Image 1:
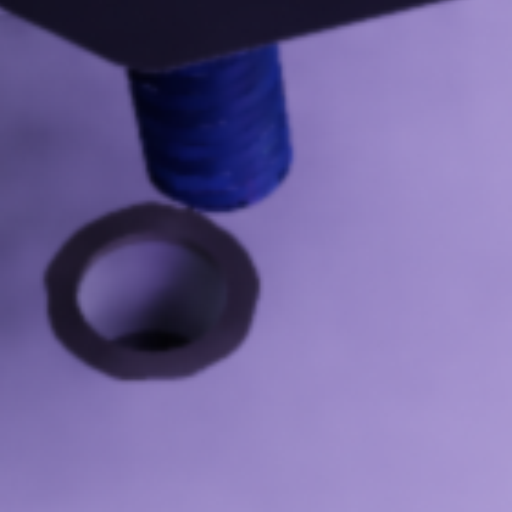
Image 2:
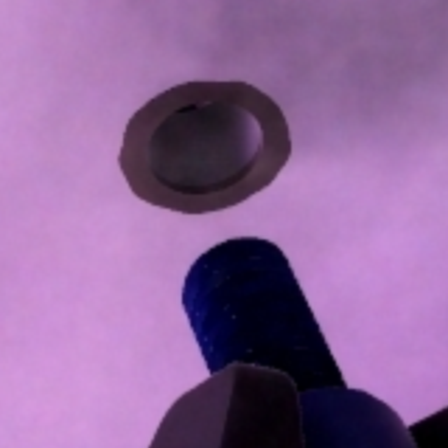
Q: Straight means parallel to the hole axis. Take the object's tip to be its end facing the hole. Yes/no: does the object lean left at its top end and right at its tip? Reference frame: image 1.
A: yes
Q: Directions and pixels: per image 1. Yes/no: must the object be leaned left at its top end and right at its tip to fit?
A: no
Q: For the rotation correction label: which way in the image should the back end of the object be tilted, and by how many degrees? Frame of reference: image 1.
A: Right, 8°
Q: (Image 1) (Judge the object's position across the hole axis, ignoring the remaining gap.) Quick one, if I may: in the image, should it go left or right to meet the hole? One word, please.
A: left
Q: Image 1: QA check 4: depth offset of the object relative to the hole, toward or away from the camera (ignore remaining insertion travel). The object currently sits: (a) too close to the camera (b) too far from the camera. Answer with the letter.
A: b
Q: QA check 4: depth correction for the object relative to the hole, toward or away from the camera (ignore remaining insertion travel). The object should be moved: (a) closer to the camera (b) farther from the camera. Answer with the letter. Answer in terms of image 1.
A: a
